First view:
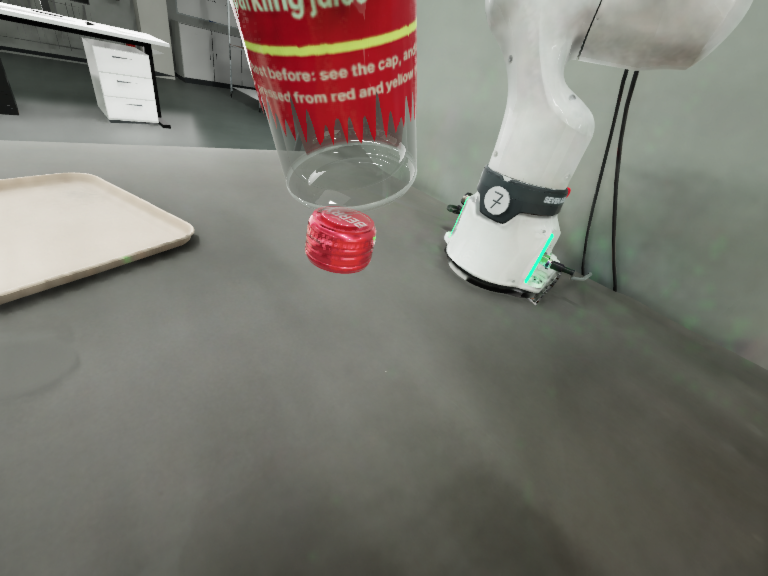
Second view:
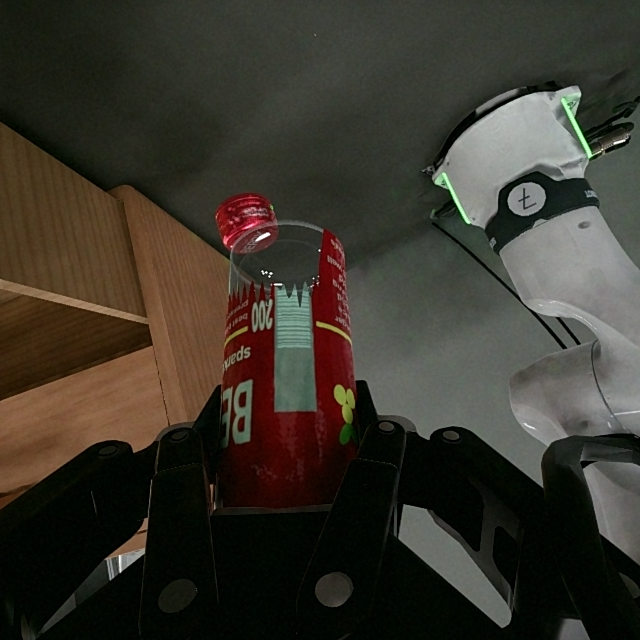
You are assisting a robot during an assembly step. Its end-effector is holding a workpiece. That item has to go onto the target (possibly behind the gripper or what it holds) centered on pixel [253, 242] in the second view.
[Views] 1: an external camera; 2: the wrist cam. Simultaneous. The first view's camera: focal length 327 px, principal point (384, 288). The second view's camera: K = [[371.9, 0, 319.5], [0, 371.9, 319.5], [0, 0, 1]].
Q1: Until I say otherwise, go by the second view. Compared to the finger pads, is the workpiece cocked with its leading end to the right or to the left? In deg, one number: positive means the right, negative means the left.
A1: -1
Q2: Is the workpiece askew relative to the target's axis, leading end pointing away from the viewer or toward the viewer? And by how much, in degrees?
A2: away, 17°
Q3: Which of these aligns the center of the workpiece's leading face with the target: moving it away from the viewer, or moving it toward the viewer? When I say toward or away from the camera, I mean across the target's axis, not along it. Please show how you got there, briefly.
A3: The second view: leading end at (287, 254), target at (253, 242)
The first view: leading end at (353, 181), target at (344, 216)
Let g be the gap along the axis, d the offset away from the second view's camera, and s the offset to the right in the second view
s ≈ 14.3 mm
In the second view it looks 9.5 mm out along the axis: 0.9 g + 0.44 d - 0.02 s = 9.5
In the first view it looks 1.3 mm across the axis (right is positive): 1.0 d - 0.02 s = 1.3
Solving: g = 10.1 mm, d = 1.6 mm
So: toward
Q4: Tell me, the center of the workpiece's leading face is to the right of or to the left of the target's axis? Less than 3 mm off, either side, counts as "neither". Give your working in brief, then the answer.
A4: Leading end at (287, 254), target at (253, 242)
Gap along the axis ≈ 10.1 mm
Pushed straight on, it lands at (281, 236)
Its miss has a component of 29.3 px to the right
Scale that way ≈ 2.06 px/mm
Offset = 29.3 / 2.06 = 14.2 mm
So: right
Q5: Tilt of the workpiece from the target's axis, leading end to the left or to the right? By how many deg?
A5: right, 14°
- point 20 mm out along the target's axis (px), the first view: (352, 165)
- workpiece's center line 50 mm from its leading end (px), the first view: (331, 34)
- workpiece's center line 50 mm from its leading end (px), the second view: (288, 347)
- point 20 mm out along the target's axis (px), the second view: (264, 280)
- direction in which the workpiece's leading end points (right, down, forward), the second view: [-0.05, -0.87, 0.49]
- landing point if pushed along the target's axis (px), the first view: (349, 204)
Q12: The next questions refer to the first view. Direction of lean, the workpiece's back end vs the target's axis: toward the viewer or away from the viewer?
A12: toward
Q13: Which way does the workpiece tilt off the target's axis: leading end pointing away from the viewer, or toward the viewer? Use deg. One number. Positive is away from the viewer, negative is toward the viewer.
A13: 15
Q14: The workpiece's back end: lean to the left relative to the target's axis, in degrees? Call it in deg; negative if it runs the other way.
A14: 16
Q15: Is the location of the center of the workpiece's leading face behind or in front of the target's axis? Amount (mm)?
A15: behind, 14.3 mm
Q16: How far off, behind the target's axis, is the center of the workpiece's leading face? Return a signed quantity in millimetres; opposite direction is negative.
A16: 14.3
